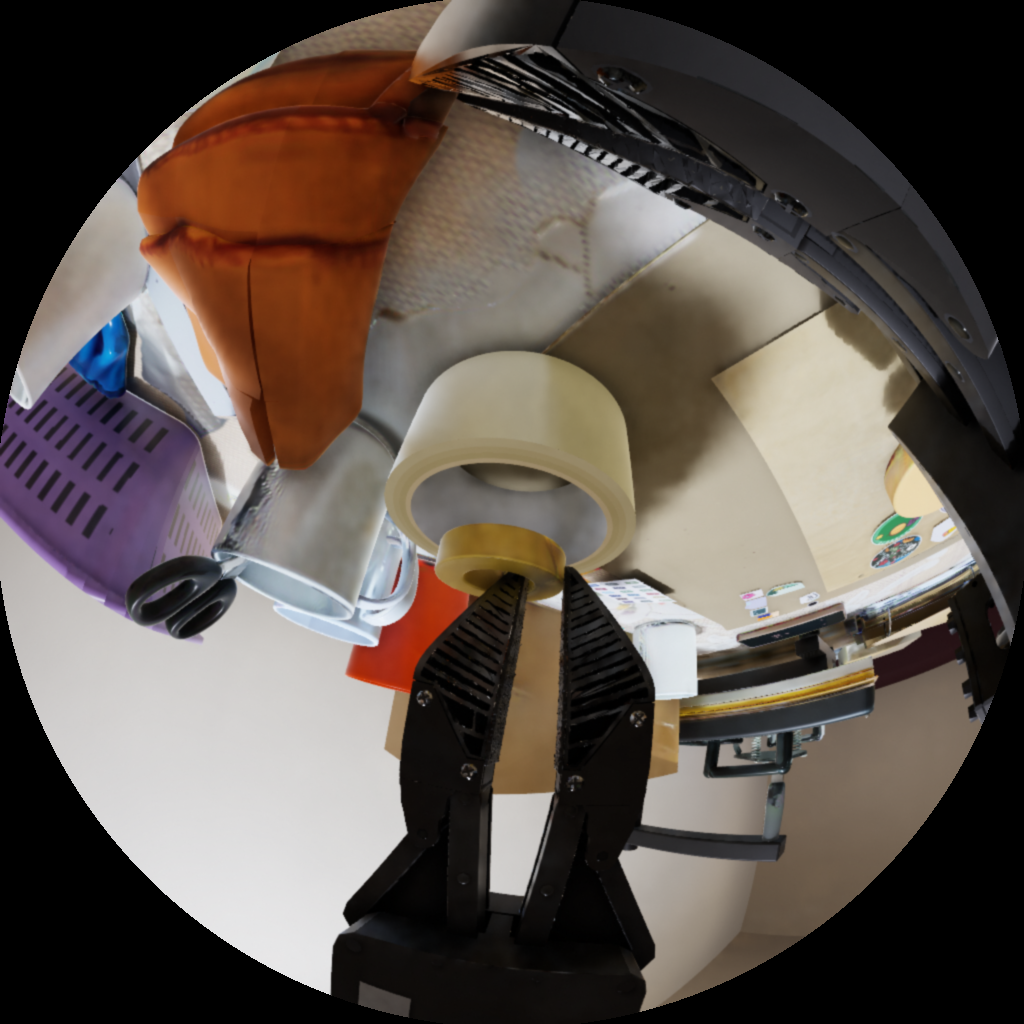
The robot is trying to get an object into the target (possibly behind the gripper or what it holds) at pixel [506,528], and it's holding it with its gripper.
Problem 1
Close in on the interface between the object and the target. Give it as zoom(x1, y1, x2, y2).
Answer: zoom(360, 400, 670, 710)
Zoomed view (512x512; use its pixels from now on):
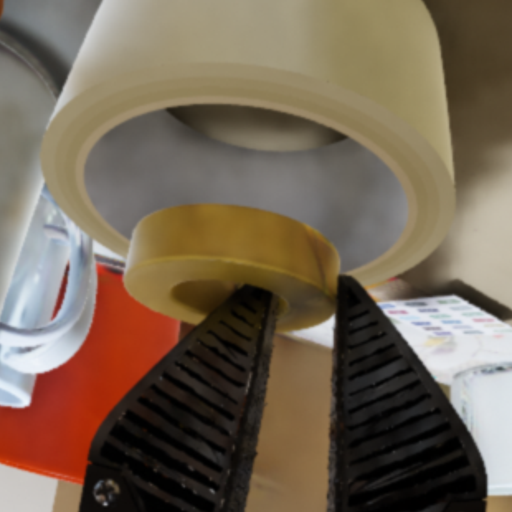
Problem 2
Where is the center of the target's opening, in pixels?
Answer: (242,212)
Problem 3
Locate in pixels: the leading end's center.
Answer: (235,252)
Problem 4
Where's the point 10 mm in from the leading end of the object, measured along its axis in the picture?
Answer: (229,293)
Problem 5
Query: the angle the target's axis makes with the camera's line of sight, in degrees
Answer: 60
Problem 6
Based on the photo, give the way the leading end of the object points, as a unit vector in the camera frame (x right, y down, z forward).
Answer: [0.12, -0.86, 0.50]
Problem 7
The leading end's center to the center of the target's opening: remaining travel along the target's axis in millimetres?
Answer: 10 mm
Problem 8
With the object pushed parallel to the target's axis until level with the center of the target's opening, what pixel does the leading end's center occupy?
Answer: (241,215)
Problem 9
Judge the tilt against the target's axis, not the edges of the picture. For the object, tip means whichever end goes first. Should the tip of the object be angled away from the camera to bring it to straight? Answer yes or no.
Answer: yes
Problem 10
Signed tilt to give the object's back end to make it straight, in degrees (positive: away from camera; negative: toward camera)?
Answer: -3°
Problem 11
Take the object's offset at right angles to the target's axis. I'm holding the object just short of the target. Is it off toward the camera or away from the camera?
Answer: It's off away from the camera.
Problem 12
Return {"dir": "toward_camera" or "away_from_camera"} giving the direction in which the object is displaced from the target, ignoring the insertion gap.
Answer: {"dir": "away_from_camera"}
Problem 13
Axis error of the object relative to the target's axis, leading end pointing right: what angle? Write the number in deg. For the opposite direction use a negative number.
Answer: -1
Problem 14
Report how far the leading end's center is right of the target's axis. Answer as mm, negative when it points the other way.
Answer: 0
